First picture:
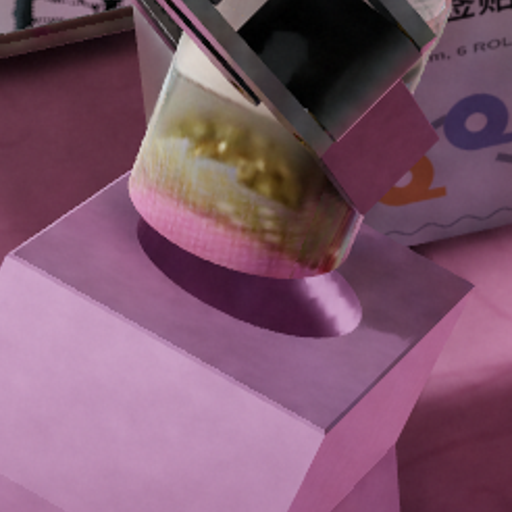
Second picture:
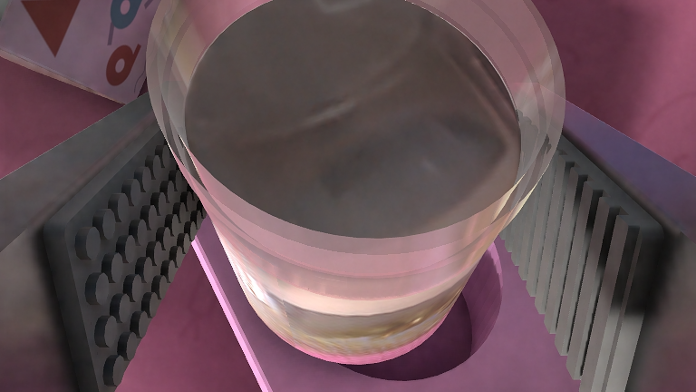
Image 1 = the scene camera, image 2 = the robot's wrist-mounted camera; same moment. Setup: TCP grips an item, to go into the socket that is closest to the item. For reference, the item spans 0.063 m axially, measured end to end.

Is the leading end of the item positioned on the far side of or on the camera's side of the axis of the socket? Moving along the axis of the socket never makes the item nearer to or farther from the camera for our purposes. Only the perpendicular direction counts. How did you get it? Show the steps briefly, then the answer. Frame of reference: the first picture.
The first picture: leading end at (238, 217), socket at (249, 269)
The second picture: leading end at (346, 242), socket at (386, 259)
Let g be the gap along the axis, d the offset away from the first picture's camera, and s the offset to the right in the first picture
s ≈ -7.1 mm
In the first picture it looks 9.3 mm out along the axis: 0.93 g + 0.37 d = 9.3
In the second picture it looks -9.5 mm across the axis (right is positive): -0.77 d + 0.64 s = -9.5
Solving: g = 7.4 mm, d = 6.4 mm
Answer: far side
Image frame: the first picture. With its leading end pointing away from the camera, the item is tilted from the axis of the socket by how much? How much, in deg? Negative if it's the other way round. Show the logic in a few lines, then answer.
Leading end at (238, 217)
20 mm back along its center line: (268, 139)
If it were straight, that would be at (275, 139)
The difference has a component of 2.4 px towards the camera
At about 1.56 px/mm, that's 2.4 / 1.56 = 1.5 mm
Its back end leans asin(1.5 / 20) = 4° that way, so its leading end points away from the camera
Answer: 4
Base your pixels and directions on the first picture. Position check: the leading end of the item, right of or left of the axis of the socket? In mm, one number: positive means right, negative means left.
-7.1
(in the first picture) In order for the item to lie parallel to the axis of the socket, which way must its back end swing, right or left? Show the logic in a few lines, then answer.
Leading end at (238, 217)
20 mm back along its center line: (268, 139)
If it were straight, that would be at (275, 139)
The difference has a component of 6.5 px left
At about 4.62 px/mm, that's 6.5 / 4.62 = 1.4 mm
Its back end leans asin(1.4 / 20) = 4° that way, so its leading end points right
Answer: right
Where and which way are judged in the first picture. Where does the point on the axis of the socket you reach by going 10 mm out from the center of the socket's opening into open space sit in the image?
(268, 231)
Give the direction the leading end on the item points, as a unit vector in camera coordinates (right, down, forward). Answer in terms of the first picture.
[-0.31, 0.83, 0.46]
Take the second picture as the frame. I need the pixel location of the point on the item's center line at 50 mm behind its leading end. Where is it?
(351, 108)
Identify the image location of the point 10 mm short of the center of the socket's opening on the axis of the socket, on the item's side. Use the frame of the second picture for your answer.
(390, 238)
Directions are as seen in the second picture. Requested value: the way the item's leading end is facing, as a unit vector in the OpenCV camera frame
[-0.02, 0.47, 0.88]
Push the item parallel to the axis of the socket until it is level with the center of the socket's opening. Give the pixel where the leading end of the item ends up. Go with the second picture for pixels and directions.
(346, 257)
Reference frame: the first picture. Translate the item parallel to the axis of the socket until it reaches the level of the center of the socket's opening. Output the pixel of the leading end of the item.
(224, 246)
